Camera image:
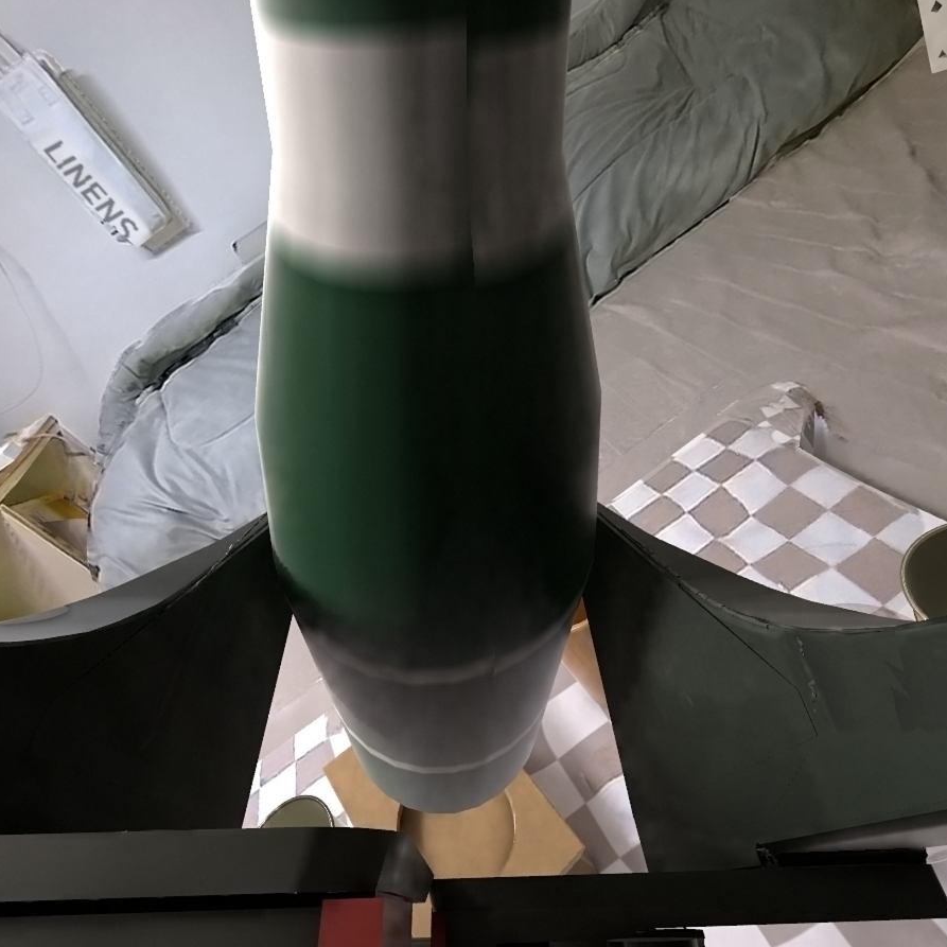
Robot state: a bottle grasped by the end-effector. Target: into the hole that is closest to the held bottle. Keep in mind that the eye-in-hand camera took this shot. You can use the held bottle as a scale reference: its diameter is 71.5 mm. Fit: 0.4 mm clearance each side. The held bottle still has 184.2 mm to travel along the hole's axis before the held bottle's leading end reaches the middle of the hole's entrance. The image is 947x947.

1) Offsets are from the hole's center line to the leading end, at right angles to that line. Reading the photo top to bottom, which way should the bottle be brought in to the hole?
Toward the top
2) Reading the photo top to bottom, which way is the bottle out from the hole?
Toward the bottom
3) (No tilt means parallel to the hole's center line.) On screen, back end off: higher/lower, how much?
Lower, 3.0°
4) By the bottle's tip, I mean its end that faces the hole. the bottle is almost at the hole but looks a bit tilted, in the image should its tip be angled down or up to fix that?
its tip should be angled down.
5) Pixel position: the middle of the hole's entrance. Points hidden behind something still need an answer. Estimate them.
x=456, y=820
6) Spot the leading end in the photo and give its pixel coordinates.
x=444, y=701
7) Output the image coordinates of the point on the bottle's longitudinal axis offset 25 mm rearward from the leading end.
x=443, y=675
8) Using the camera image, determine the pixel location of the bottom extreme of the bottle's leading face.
x=441, y=814
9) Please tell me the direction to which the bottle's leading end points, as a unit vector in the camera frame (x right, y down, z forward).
[-0.02, 0.70, 0.71]
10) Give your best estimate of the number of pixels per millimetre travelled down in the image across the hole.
1.9
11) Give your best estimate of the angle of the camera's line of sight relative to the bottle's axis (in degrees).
19.2
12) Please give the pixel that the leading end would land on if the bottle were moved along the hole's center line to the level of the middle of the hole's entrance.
x=458, y=828
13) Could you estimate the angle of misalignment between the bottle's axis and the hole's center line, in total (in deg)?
3.5
